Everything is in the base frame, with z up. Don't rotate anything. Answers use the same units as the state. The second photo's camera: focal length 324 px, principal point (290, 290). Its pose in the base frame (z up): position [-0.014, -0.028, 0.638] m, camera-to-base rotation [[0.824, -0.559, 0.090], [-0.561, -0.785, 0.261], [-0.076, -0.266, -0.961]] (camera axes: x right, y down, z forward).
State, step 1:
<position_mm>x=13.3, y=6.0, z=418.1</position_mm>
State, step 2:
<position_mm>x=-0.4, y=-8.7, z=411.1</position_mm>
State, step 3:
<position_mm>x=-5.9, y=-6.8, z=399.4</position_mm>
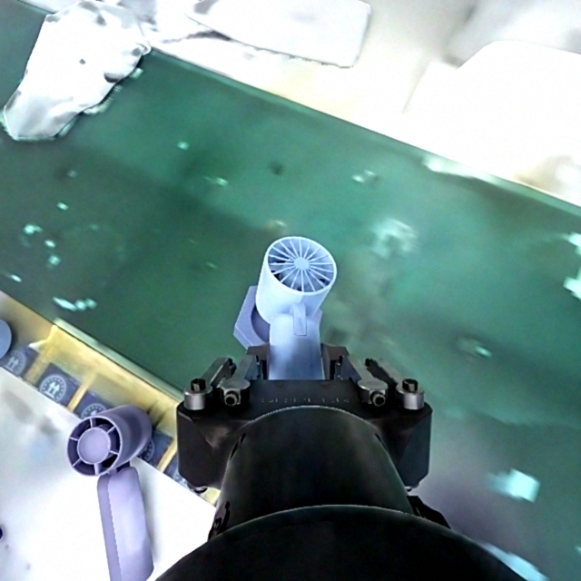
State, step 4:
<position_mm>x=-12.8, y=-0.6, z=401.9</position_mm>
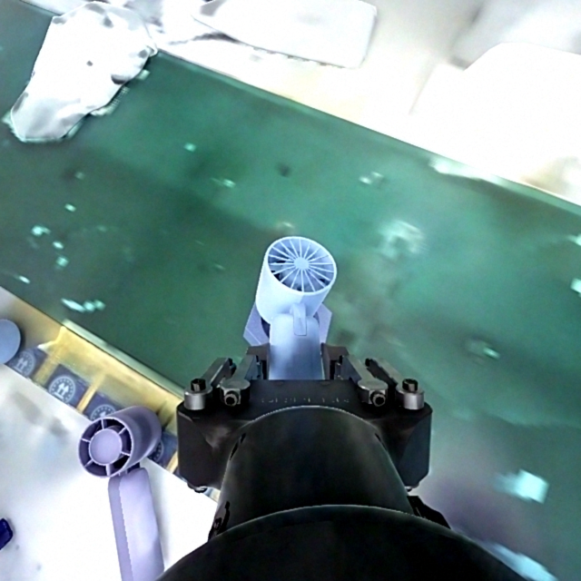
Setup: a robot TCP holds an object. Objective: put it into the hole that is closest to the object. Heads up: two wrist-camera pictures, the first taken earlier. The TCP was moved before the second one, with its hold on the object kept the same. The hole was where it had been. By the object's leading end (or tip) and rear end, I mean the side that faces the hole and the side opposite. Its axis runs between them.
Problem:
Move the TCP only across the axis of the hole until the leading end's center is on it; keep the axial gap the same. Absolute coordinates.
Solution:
x=-5.3, y=-8.8, z=399.2
